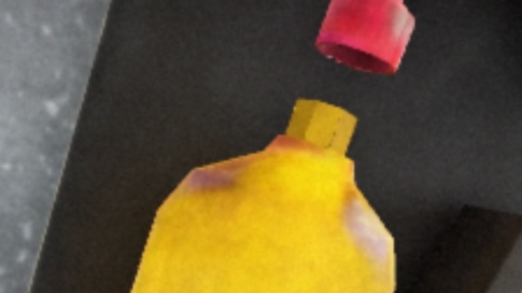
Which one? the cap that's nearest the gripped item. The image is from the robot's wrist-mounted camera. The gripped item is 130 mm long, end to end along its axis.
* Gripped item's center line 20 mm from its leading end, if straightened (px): (293,191)
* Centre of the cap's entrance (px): (355,57)
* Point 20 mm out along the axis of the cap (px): (321,138)
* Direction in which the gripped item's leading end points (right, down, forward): [0.33, -0.94, -0.03]
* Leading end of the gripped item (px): (325,111)
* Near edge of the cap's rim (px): (359,49)
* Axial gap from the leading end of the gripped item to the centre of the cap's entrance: 14.0 mm
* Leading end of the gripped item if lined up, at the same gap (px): (331,114)
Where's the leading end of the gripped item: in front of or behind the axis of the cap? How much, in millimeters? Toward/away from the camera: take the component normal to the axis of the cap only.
Hard to tell from this view: probably between 10.0 mm in front and 0.0 mm. A closer look or another angle would help.
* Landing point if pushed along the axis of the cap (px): (349,53)
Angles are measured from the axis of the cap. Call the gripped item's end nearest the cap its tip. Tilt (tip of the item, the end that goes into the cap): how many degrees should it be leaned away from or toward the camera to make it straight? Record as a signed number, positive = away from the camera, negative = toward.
-7°
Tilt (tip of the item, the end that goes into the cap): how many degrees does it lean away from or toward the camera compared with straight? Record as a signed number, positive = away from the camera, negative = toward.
7°
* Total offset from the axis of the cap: 2.4 mm
